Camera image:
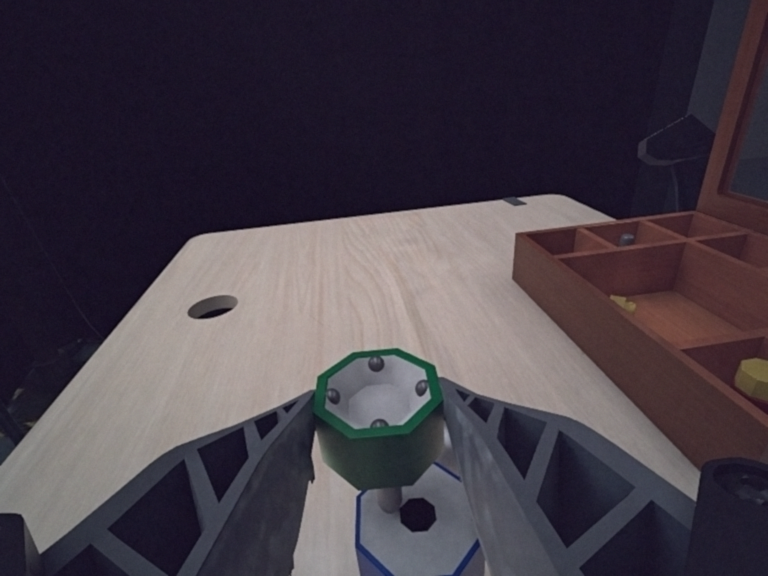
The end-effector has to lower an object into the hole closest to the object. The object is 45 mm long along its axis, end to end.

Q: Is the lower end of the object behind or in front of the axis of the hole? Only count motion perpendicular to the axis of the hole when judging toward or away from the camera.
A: Behind
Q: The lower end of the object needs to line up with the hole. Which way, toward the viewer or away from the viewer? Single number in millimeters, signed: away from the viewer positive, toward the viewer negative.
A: -3
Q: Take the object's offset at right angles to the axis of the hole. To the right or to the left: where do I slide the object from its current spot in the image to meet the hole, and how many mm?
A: To the right, 8 mm
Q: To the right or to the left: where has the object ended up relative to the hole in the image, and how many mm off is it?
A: To the left, 8 mm
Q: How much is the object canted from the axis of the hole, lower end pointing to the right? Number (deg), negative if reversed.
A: 0
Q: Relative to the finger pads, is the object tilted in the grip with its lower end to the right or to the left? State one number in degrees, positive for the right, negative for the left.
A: 0
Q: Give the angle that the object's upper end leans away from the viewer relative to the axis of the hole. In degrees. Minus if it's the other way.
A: -1
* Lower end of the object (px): [390, 505]
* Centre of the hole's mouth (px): [418, 514]
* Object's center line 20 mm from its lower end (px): [385, 458]
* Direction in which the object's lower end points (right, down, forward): [0.08, 0.88, 0.47]
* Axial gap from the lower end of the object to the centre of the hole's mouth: 1 mm
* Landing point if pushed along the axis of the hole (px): [390, 508]
